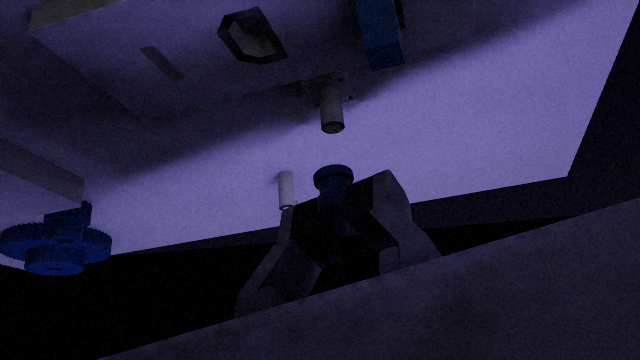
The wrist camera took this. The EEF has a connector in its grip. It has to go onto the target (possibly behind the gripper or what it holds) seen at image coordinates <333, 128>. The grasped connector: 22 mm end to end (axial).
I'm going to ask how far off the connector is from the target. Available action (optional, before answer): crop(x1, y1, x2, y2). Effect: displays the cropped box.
crop(250, 70, 440, 260)
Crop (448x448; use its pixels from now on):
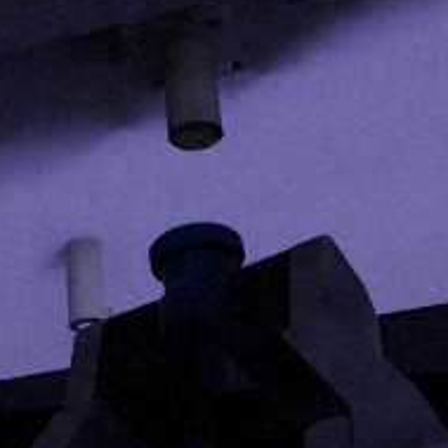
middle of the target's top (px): (195, 137)
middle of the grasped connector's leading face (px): (195, 246)
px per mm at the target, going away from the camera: 3.3
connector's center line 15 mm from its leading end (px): (208, 338)

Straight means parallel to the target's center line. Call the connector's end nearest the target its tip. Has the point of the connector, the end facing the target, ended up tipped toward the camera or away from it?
Away from it

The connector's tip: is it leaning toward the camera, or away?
away
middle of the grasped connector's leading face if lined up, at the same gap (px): (206, 245)
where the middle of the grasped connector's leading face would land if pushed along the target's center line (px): (185, 138)
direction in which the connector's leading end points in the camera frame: [-0.11, -0.86, 0.50]
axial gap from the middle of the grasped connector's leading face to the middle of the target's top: 18 mm

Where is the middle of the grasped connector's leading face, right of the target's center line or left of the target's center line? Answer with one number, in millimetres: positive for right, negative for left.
-2

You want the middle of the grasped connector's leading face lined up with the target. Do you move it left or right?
right
